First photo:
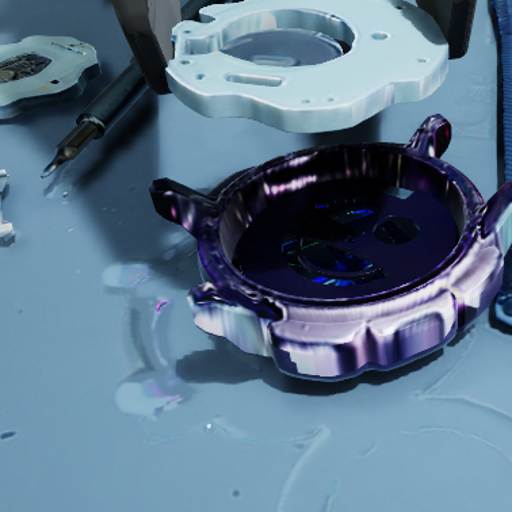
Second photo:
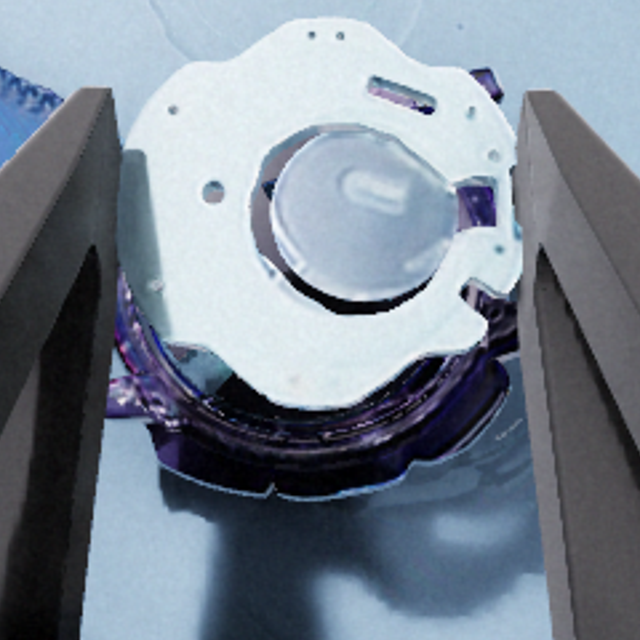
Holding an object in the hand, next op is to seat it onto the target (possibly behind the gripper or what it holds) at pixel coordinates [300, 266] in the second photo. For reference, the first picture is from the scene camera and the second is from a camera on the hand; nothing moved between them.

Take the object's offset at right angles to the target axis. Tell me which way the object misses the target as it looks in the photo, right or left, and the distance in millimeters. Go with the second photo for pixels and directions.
Right, 2.7 millimeters
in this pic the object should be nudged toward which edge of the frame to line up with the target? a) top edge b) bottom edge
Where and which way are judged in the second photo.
a
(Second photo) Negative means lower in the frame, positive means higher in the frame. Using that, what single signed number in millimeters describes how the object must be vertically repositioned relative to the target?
+1.5 mm
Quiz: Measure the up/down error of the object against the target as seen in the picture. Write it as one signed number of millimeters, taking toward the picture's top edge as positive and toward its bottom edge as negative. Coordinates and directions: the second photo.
-1.5 mm
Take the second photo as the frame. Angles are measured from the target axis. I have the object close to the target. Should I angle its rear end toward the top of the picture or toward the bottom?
Bottom
